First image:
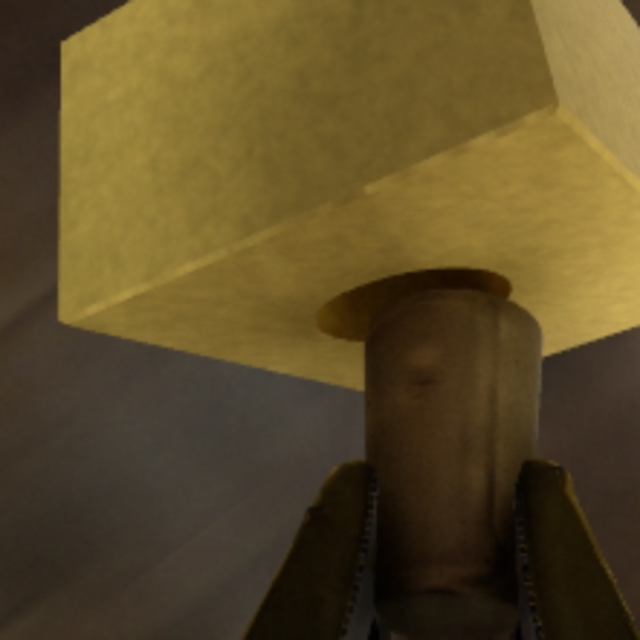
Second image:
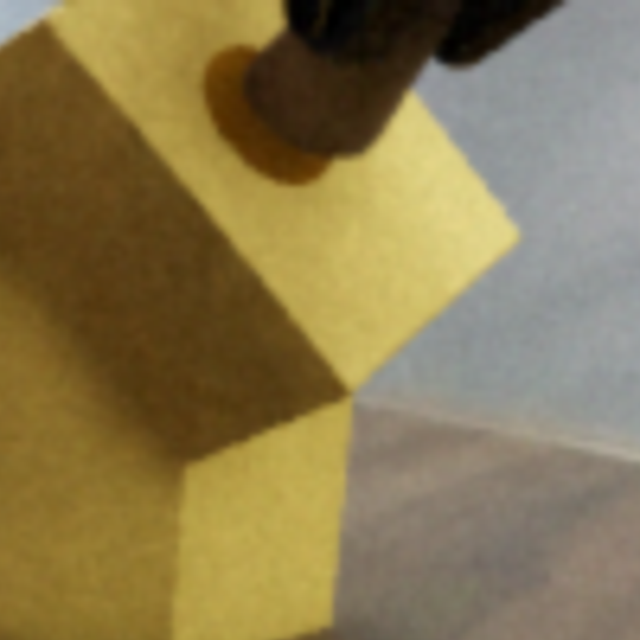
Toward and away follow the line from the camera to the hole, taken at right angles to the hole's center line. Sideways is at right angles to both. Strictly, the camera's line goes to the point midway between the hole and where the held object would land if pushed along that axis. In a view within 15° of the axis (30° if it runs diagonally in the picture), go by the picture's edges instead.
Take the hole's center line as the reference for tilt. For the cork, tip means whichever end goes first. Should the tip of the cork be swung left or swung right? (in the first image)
It should be swung left.
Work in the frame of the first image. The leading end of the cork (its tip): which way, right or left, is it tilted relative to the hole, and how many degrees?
Right, 11°
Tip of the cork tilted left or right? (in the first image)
Right
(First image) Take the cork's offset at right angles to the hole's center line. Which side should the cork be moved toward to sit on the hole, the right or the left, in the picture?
left
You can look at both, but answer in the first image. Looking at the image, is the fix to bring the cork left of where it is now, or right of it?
The fix is to bring it left.
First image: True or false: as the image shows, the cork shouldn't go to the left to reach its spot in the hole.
False
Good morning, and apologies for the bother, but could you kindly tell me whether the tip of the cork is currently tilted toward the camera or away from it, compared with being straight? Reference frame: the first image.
Away
